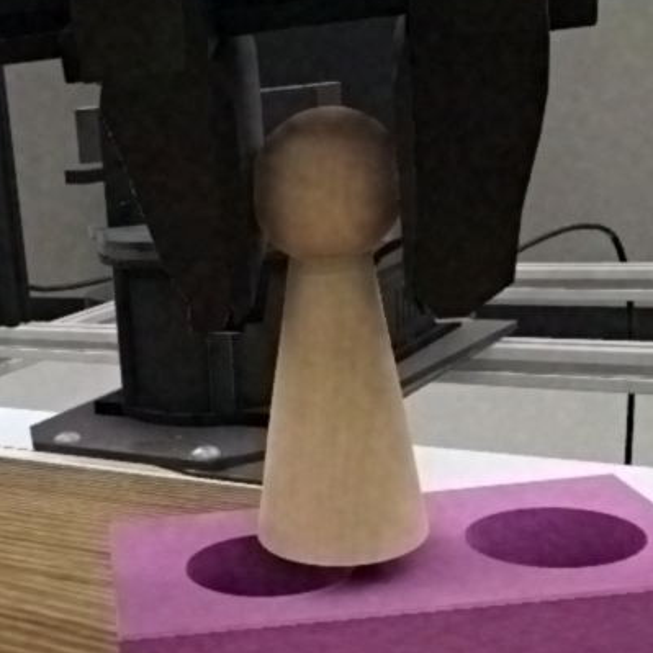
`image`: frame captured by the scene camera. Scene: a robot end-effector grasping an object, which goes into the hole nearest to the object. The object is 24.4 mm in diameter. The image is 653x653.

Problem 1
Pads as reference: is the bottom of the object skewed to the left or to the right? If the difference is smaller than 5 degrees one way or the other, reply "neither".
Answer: neither
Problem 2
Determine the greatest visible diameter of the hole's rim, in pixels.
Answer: 171
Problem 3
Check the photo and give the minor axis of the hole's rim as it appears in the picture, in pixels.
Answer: 63
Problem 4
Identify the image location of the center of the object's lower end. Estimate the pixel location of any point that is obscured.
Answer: (341, 532)
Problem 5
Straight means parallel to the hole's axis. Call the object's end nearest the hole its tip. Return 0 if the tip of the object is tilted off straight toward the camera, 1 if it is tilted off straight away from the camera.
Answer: 1
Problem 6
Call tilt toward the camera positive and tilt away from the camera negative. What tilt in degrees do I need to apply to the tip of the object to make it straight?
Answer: +2.7°
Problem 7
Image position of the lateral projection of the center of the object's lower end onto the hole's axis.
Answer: (268, 533)
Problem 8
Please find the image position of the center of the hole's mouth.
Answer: (270, 563)
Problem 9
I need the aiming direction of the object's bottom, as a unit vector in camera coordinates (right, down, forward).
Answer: [0.12, 0.93, 0.34]
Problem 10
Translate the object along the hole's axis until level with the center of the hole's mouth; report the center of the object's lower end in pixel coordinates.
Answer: (343, 561)
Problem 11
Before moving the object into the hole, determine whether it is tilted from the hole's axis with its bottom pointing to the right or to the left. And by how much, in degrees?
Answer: 0.0 degrees
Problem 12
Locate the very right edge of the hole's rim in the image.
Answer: (356, 559)
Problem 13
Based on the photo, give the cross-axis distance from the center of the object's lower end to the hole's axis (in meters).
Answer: 0.0107
